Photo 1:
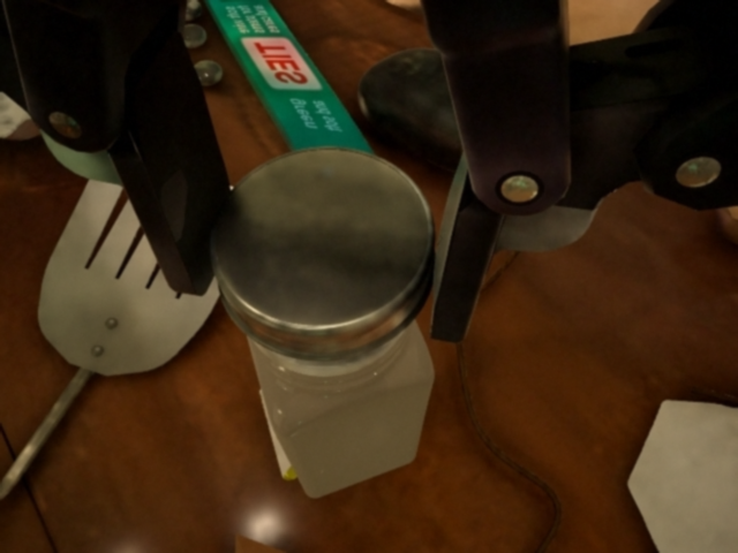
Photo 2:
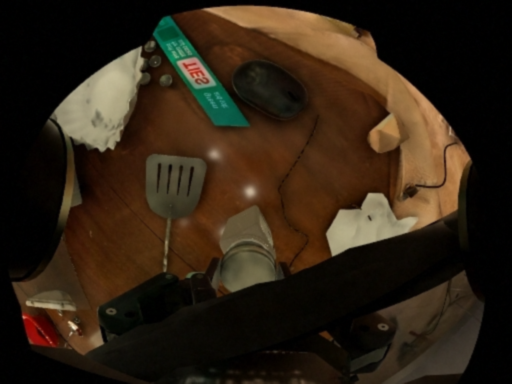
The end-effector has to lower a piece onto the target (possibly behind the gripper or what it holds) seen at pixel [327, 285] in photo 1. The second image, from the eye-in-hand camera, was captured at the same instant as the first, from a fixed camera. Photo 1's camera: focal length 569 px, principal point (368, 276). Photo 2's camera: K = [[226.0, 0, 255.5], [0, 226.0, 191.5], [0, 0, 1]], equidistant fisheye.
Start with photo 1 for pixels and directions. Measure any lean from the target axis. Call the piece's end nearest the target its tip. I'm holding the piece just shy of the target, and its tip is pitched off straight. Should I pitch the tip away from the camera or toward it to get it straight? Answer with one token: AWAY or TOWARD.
TOWARD

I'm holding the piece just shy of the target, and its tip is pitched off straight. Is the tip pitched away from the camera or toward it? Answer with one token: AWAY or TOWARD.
AWAY

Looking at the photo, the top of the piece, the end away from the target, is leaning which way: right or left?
left

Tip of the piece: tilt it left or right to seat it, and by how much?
Left by 2°
